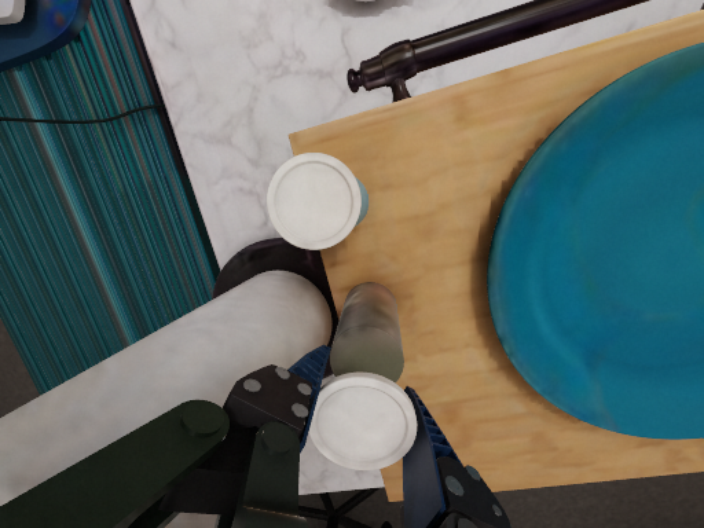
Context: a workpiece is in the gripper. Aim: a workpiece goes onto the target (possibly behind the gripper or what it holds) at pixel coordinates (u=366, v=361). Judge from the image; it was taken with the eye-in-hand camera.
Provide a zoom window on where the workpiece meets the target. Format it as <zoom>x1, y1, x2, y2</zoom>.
<zoom>240, 270, 480, 510</zoom>
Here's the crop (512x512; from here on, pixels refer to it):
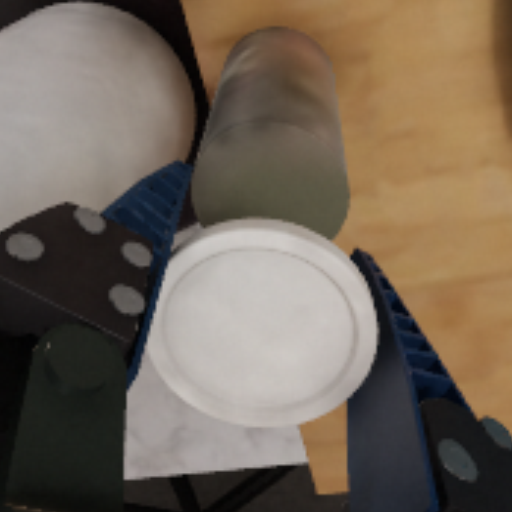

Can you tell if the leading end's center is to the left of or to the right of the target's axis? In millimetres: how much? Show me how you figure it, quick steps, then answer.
Leading end at (259, 314), target at (269, 195)
Gap along the axis ≈ 35.0 mm
Pushed straight on, it lands at (269, 209)
Its miss has a component of 1.3 px right
Scale that way ≈ 4.17 px/mm
Offset = 1.3 / 4.17 = 0.3 mm
Answer: Right, 0.3 mm

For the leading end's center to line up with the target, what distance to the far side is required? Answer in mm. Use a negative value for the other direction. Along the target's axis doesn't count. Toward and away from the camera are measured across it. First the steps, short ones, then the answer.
Leading end at (259, 314), target at (269, 195)
Gap along the axis ≈ 35.0 mm
Pushed straight on, it lands at (269, 209)
Its miss has a component of 13.4 px to the far side
Scale that way ≈ 3.69 px/mm
Offset = 13.4 / 3.69 = 3.6 mm
Answer: -3.6

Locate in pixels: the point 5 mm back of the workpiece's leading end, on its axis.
(258, 334)

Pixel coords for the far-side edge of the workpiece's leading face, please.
(251, 406)

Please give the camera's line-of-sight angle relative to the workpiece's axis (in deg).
41 deg

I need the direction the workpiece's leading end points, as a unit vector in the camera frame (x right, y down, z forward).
[0.09, -0.22, 0.97]

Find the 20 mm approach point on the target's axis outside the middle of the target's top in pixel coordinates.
(264, 247)

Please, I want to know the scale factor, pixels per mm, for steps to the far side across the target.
3.7

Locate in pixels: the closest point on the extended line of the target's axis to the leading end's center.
(259, 298)
